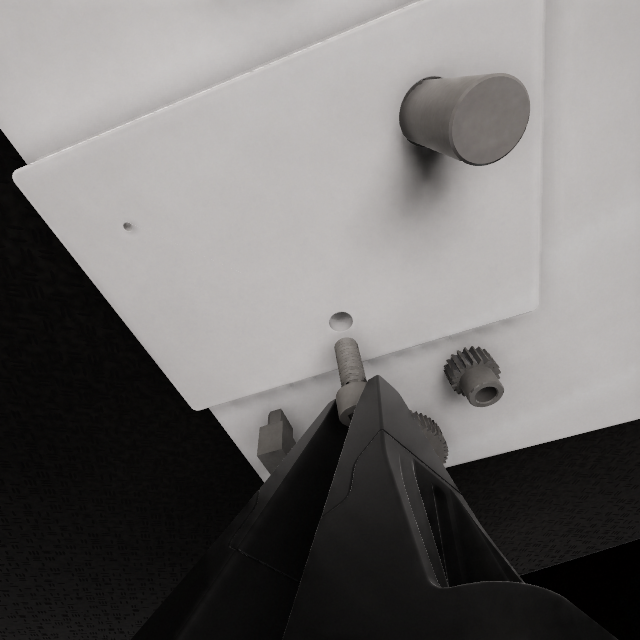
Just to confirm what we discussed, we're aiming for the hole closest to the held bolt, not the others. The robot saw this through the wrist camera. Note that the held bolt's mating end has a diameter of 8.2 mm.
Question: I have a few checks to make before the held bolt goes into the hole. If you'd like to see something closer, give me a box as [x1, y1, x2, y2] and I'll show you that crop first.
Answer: [270, 310, 400, 440]
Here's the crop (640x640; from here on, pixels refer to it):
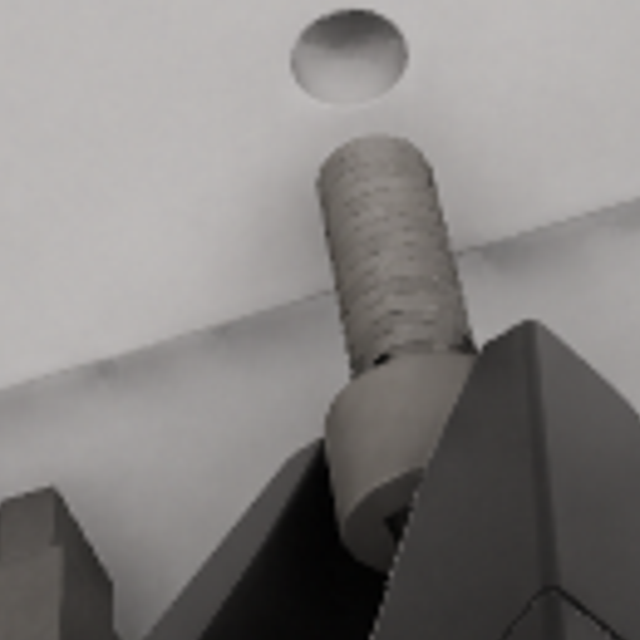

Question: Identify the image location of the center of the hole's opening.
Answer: [349, 60]

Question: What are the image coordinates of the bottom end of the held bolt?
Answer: [373, 175]

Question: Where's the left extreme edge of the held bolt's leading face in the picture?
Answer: [316, 187]

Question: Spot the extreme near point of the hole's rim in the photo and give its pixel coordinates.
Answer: [339, 12]

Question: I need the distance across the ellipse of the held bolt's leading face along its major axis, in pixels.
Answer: 117 px

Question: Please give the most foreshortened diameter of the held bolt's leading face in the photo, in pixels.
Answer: 78 px

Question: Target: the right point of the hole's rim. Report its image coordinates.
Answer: [406, 48]

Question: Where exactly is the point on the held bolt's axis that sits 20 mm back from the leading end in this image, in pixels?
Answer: [423, 408]

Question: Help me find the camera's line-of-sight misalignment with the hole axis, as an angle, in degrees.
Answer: 34.0 degrees

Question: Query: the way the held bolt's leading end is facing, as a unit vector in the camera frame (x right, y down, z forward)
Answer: [-0.10, -0.67, 0.73]

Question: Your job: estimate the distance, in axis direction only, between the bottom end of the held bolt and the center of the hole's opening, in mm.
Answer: 14.9 mm

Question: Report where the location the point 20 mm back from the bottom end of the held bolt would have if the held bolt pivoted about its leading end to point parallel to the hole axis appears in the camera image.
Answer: [415, 372]

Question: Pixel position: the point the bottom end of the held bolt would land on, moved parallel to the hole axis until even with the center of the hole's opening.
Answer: [349, 60]

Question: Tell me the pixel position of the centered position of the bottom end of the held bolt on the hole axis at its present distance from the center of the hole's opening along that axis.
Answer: [373, 174]

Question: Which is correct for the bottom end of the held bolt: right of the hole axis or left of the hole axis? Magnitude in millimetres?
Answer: 0.0 mm

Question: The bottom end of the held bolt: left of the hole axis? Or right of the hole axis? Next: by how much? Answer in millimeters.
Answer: 0.0 mm

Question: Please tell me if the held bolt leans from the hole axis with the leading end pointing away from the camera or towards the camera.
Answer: Towards

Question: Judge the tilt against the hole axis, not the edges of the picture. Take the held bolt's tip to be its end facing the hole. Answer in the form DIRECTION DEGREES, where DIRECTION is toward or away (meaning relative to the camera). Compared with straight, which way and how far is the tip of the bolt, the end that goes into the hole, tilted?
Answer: toward 10.0

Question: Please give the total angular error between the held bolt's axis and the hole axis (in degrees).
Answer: 10.0 degrees
